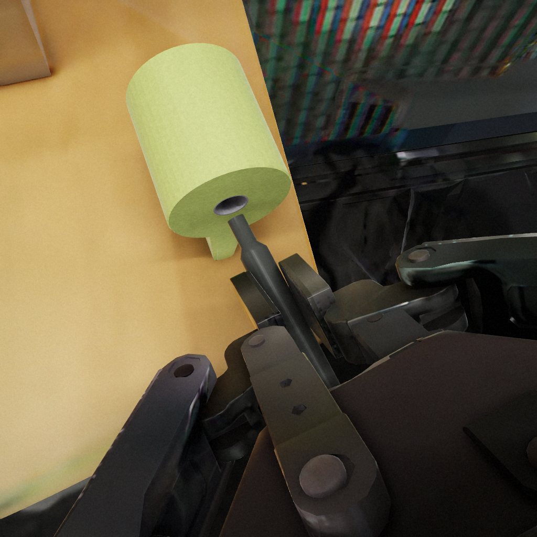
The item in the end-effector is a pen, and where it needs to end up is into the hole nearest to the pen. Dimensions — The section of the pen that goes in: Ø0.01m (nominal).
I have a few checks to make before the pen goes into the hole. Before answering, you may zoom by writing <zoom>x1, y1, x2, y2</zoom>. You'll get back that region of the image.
<zoom>180, 170, 310, 300</zoom>
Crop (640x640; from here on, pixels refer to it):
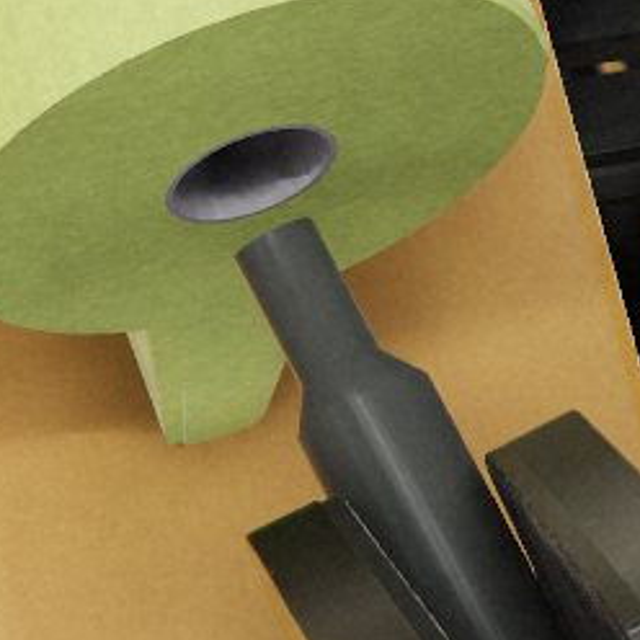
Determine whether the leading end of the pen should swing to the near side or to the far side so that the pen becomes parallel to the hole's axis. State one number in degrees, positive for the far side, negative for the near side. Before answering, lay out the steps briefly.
If it were straight, the pen would be seen about 66° from end-on
It's seen about 78° from end-on
Its rear end leans 78 - 66 = 12° to the far side, so its leading end points to the near side
Final answer: 12
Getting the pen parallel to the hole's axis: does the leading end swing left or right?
right
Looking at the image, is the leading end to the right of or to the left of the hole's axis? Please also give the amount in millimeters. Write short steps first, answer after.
Leading end at (273, 239), hole at (252, 175)
Gap along the axis ≈ 5.3 mm
Pushed straight in, it lands at (247, 172)
Its miss has a component of 3.8 px left
Scale that way ≈ 14.68 px/mm
Offset = 3.8 / 14.68 = 0.3 mm
Final answer: 0.3 mm left
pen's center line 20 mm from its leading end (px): (410, 501)
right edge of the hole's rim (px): (330, 144)
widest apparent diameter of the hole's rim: 168 px
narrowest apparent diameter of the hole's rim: 73 px
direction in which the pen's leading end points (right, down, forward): [-0.46, -0.88, 0.10]
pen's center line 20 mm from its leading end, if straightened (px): (376, 502)
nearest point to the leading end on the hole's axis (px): (278, 241)
